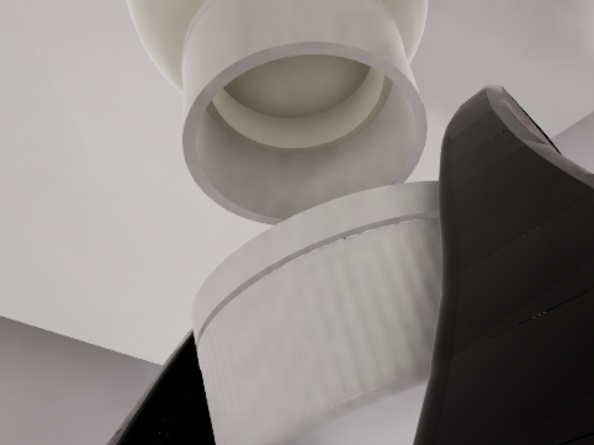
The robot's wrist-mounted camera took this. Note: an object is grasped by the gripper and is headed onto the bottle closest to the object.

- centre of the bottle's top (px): [310, 147]
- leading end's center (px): [362, 283]
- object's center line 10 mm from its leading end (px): [389, 362]
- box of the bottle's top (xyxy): [182, 41, 427, 226]
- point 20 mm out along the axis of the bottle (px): [330, 263]
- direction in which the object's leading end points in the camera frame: [-0.32, -0.80, 0.50]
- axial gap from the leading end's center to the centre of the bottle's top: 21.7 mm
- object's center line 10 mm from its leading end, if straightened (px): [378, 359]
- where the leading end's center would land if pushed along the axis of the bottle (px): [336, 158]
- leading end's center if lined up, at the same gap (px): [332, 274]
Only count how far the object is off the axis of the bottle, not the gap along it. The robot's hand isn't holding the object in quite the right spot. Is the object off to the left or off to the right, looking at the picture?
It's off to the right.
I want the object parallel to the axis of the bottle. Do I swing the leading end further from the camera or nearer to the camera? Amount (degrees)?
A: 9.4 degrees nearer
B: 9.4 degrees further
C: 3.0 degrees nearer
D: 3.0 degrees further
B
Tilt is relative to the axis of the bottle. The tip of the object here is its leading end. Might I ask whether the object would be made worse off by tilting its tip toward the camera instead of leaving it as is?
Yes
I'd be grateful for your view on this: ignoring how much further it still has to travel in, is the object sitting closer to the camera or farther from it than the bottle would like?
farther
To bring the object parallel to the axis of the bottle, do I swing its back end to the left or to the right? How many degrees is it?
6.8 degrees left
